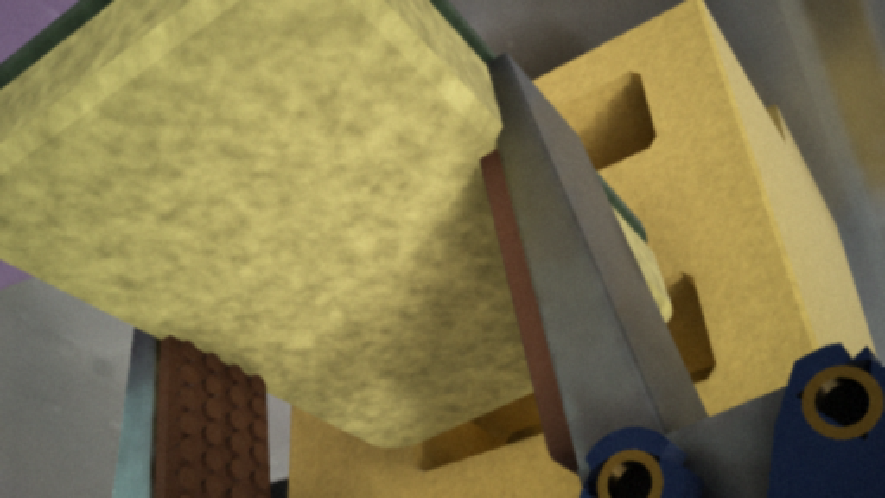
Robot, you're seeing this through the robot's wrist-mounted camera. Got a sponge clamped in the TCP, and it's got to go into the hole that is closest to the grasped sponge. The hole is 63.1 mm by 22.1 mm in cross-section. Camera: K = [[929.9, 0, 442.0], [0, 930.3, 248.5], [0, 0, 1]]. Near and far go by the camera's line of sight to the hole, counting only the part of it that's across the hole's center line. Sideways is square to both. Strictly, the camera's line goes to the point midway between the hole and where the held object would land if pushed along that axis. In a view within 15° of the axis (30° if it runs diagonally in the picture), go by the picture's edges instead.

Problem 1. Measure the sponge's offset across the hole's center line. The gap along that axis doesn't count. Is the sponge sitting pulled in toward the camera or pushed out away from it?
Pushed out away from the camera, 2 mm.
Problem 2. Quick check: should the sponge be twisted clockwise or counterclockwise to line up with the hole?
clockwise
